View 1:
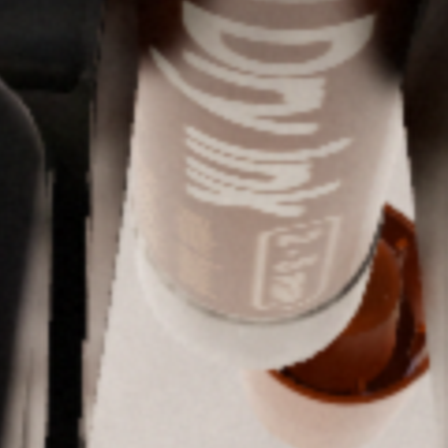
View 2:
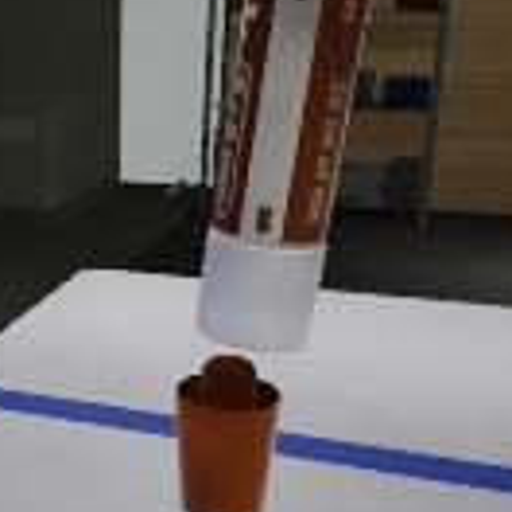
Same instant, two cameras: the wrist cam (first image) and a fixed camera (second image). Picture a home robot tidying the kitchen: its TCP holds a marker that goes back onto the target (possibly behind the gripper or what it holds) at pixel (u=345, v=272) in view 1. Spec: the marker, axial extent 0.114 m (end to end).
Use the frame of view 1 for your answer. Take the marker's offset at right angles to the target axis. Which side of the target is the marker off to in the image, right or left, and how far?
Left, 7 mm
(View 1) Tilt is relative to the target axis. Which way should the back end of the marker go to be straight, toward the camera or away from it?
Away from the camera, by 5°.
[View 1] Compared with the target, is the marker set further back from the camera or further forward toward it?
Further forward
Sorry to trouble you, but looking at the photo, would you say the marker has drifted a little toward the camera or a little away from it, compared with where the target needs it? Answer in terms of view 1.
toward
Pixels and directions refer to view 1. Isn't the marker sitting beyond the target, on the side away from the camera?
No
